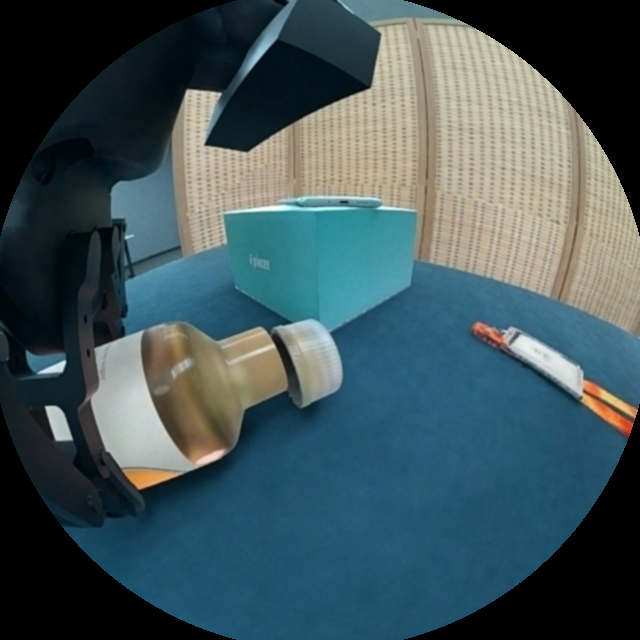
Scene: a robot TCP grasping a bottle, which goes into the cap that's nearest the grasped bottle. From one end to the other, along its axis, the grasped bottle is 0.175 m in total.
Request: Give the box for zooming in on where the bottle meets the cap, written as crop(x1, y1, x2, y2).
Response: crop(110, 200, 380, 470)
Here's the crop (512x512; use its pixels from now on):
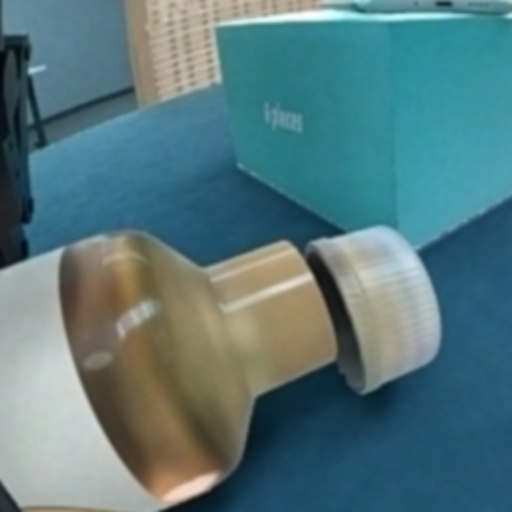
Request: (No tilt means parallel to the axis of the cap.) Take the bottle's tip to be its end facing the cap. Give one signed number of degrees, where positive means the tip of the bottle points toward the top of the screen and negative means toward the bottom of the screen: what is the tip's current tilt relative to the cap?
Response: 4
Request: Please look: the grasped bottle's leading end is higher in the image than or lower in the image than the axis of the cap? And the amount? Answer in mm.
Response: 7 mm higher
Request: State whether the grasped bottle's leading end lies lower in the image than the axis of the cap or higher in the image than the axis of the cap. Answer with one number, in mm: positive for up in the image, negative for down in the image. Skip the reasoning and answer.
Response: 7
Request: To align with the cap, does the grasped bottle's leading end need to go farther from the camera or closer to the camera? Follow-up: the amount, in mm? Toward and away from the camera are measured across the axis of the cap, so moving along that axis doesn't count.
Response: Unclear from this view: somewhere between 11 mm closer and 1 mm closer. A closer look or another angle would help.
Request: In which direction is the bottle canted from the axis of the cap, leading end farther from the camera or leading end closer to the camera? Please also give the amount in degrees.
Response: 4° farther
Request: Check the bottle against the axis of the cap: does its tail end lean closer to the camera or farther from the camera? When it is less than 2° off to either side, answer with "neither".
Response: closer
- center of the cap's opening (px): x=331, y=319
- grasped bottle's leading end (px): x=305, y=302
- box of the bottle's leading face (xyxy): [278, 240, 336, 361]
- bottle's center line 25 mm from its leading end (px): x=216, y=337
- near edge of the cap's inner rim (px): x=349, y=316
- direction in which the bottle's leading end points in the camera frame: [0.82, -0.31, 0.49]
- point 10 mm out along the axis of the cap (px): x=295, y=332
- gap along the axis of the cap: 5 mm
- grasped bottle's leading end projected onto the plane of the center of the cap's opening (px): x=321, y=296
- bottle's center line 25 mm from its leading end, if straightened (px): x=214, y=330
